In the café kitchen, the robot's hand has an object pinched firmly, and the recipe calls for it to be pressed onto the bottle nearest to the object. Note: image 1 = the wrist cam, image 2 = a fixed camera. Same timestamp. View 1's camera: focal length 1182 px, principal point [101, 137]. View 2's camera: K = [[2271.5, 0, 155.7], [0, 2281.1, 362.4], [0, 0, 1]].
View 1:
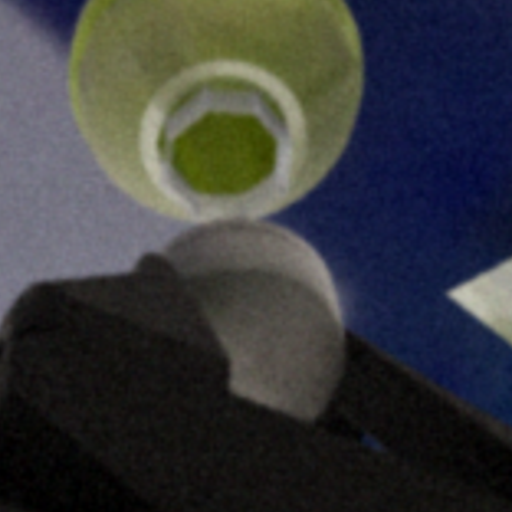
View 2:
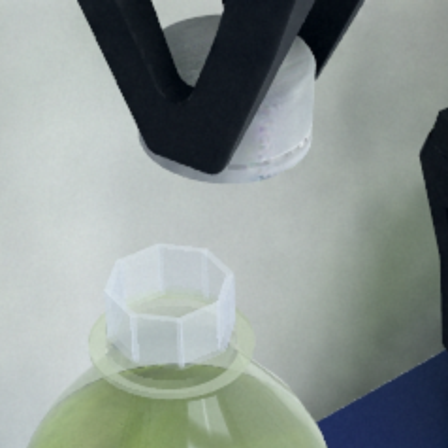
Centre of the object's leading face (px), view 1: [236, 306]
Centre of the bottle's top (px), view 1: [225, 165]
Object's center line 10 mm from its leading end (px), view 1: [239, 339]
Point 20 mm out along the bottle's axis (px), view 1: [229, 206]
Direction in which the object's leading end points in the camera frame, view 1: [0.06, -0.37, 0.93]
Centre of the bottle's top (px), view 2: [168, 282]
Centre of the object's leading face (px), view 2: [224, 133]
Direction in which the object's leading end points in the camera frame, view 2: [-0.02, 0.77, 0.64]
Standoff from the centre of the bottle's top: 33.7 mm
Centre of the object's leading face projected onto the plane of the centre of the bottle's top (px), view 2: [229, 283]
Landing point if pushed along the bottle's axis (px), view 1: [228, 224]
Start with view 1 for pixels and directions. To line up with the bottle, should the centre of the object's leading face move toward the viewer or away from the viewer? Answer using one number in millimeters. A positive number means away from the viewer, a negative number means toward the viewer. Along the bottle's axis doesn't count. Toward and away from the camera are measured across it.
-11.5
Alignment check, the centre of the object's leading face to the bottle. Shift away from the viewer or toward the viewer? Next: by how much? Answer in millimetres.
11.5 mm toward
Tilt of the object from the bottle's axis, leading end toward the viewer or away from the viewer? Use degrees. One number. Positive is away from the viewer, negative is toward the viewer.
-4
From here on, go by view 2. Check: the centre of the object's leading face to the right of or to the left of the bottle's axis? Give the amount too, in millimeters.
11.4 mm right
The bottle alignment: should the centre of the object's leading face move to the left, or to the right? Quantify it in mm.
11.4 mm left
